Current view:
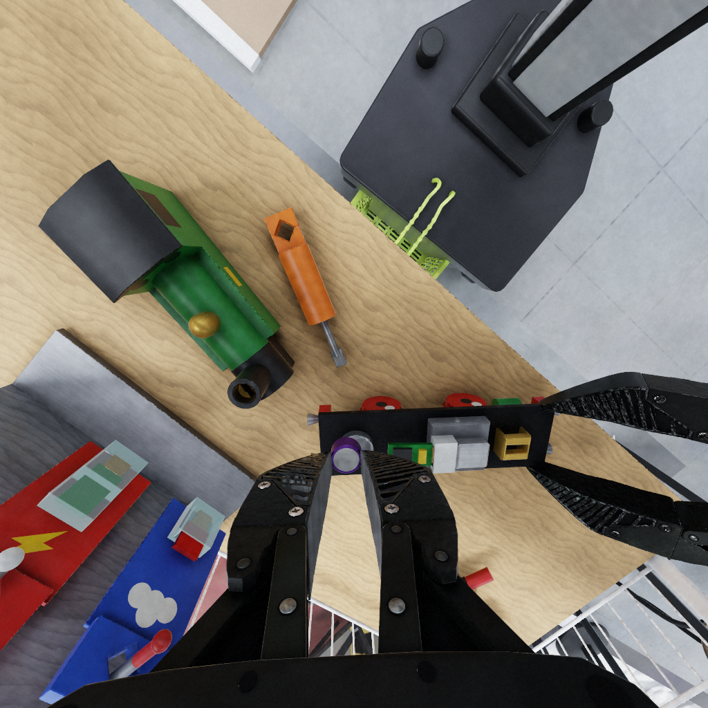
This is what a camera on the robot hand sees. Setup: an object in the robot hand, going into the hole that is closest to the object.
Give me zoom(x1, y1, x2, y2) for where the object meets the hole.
zoom(270, 380, 370, 480)
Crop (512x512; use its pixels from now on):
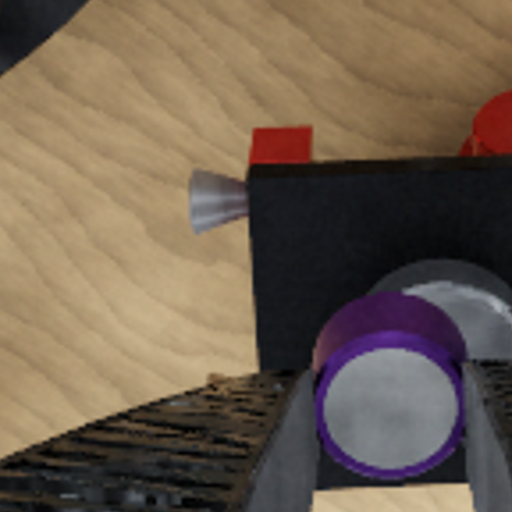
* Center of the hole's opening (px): (441, 361)
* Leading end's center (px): (390, 360)
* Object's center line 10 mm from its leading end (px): (390, 409)
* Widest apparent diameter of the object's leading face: 155 px
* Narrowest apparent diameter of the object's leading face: 140 px
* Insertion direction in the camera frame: [-0.04, -0.30, 0.95]
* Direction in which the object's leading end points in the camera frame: [-0.03, -0.22, 0.98]
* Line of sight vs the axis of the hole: 36°
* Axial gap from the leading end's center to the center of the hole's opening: 0.0146 m
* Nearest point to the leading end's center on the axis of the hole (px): (447, 437)
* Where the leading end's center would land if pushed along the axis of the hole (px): (389, 289)
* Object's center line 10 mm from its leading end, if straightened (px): (391, 416)
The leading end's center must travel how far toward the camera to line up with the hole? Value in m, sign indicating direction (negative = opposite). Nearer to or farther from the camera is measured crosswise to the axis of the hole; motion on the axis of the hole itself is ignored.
-0.0110
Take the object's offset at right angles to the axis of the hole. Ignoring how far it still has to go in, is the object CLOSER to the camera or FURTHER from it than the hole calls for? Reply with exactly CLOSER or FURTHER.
CLOSER
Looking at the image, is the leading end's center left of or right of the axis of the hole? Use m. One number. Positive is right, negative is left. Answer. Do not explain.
-0.0062
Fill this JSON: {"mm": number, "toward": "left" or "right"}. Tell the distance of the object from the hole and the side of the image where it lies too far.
{"mm": 6.2, "toward": "left"}
